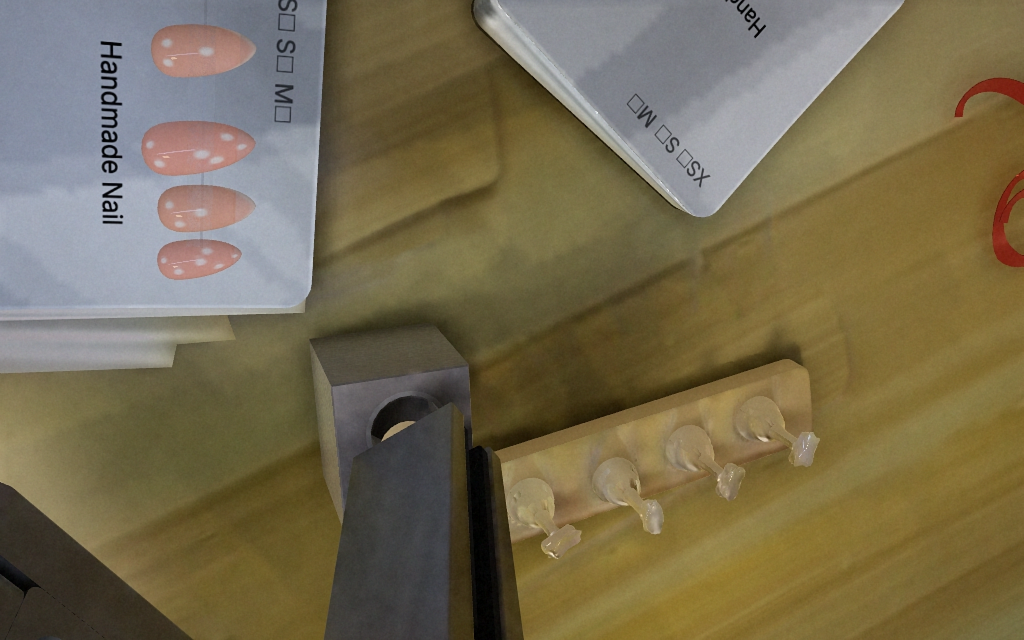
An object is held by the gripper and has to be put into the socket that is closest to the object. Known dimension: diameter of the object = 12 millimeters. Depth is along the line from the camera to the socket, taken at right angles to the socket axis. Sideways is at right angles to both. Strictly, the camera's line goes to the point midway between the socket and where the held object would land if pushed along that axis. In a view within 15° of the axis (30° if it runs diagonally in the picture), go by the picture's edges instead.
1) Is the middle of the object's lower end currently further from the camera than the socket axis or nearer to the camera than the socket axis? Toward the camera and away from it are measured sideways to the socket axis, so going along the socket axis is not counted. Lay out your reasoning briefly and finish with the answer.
Leading end at [406, 449], socket at [408, 431]
Gap along the axis ≈ 4.7 mm
Pushed straight in, it lands at [400, 440]
Its miss has a component of 4.5 px further from the camera
Scale that way ≈ 4.36 px/mm
Offset = 4.5 / 4.36 = 1.0 mm
Answer: Further
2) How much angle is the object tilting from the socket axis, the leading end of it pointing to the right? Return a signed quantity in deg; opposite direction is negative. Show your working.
Leading end at [406, 449]
10 mm back along its center line: [427, 464]
If it were straight, that would be at [417, 470]
The difference has a component of 11.1 px to the right
At about 5.22 px/mm, that's 11.1 / 5.22 = 2.1 mm
Its tail end leans asin(2.1 / 10) = 12° that way, so its leading end points to the left
Answer: -12
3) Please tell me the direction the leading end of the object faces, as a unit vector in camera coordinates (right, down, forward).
[-0.50, -0.18, 0.85]
